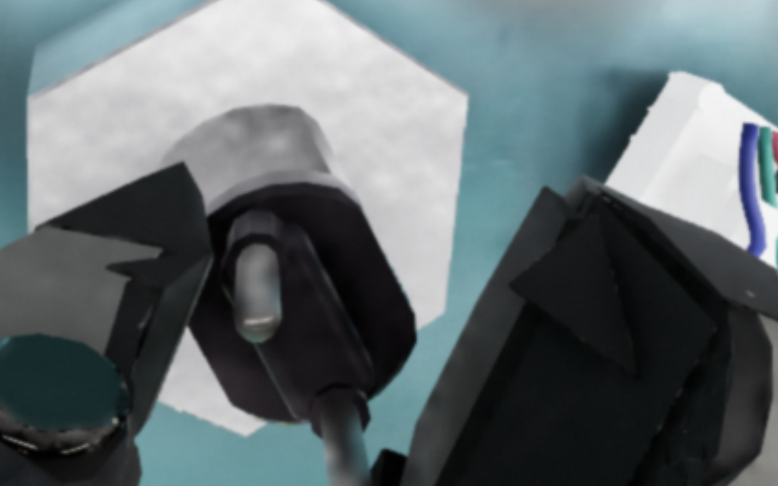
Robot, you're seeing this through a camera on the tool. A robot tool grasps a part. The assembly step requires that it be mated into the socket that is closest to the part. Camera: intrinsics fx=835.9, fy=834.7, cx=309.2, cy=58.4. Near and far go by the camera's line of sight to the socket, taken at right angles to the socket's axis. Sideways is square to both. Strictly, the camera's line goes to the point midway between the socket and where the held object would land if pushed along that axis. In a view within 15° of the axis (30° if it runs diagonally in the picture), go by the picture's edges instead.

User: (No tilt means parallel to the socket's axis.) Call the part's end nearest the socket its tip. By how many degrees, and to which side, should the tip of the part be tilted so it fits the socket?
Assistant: 9° to the left
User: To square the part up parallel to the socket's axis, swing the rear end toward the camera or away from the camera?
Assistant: away
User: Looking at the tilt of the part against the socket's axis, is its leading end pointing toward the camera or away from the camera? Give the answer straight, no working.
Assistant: away
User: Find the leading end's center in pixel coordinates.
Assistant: (294, 284)
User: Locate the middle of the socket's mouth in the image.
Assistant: (258, 218)
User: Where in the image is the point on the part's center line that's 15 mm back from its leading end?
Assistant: (299, 345)
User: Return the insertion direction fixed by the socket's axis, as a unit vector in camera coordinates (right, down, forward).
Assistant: [-0.27, -0.22, 0.94]
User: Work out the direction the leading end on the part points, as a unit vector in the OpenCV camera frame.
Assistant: [-0.06, -0.15, 0.99]
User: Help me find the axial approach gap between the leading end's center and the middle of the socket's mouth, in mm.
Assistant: 20.0
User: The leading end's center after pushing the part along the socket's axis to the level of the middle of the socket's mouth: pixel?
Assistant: (258, 217)
